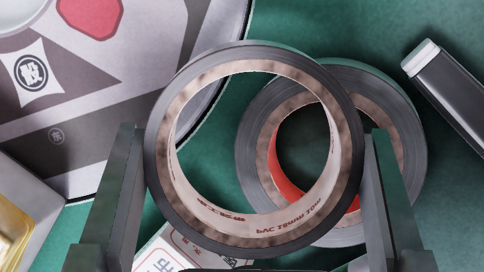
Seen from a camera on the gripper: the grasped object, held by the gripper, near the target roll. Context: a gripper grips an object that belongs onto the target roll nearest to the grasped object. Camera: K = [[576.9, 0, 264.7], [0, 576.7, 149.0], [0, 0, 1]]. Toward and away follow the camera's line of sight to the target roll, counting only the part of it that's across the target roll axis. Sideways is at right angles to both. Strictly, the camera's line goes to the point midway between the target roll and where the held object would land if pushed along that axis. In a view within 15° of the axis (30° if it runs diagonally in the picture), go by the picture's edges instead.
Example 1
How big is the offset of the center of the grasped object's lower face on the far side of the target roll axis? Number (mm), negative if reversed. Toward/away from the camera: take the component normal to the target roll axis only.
-2.4

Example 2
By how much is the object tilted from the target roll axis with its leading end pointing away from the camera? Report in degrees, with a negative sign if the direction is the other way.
6

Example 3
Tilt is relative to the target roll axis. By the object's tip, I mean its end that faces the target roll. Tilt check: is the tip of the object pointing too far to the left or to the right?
left

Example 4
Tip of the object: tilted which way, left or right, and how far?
11° to the left

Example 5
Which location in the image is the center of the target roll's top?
(327, 160)

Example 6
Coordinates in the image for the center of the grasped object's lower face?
(253, 141)

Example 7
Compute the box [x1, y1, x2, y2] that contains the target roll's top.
[233, 64, 427, 247]

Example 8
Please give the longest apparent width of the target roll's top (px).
195

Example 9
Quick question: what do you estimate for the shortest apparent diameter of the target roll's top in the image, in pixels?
182

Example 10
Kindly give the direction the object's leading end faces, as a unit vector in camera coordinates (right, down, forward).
[-0.04, -0.26, 0.97]

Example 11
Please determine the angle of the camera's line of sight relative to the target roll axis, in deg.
18

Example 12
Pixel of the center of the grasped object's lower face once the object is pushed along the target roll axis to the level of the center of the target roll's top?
(263, 125)

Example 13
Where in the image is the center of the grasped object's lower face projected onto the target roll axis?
(323, 180)

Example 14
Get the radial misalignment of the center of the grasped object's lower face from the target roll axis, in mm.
23.8
